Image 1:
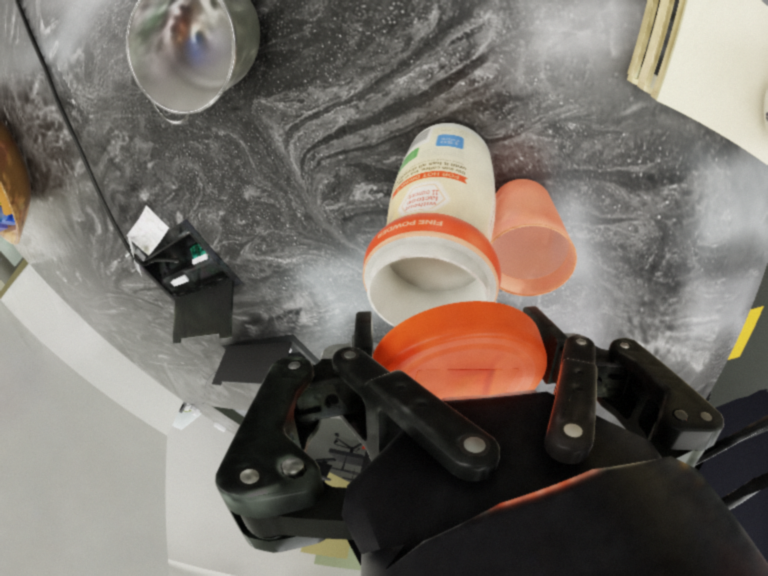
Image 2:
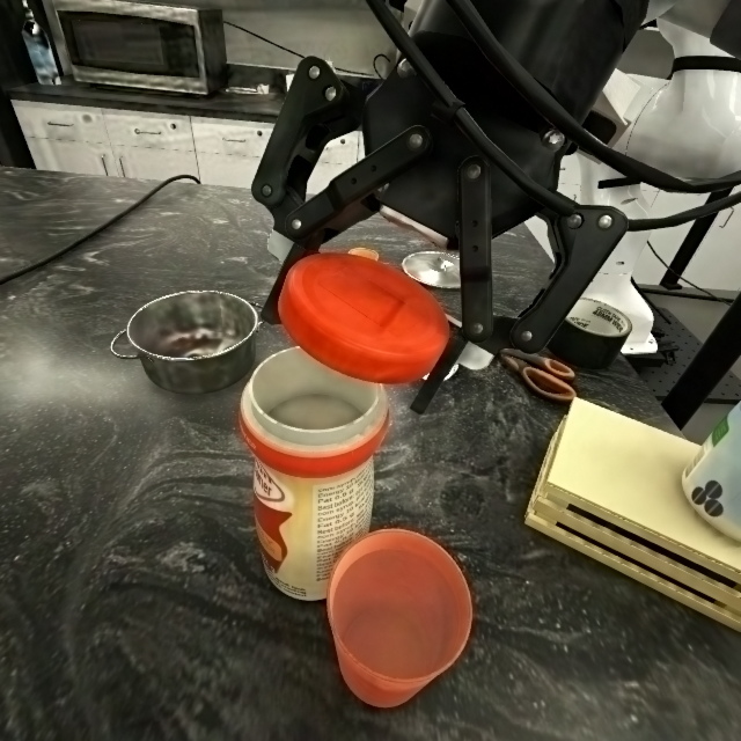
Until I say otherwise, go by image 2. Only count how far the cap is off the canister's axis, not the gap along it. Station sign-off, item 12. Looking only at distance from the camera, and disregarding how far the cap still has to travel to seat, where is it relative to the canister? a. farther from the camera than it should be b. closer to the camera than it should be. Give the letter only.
b
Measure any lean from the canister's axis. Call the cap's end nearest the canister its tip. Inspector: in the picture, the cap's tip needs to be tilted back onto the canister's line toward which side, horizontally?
Right
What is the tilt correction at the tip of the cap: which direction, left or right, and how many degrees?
Right, 15°
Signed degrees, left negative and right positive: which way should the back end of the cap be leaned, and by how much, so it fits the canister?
-15°
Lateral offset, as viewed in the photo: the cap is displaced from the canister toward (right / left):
Right
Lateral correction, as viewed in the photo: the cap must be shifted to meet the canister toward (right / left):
Left
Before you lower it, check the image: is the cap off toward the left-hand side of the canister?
No
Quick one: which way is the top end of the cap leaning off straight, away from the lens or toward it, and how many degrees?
Toward the lens, 2°
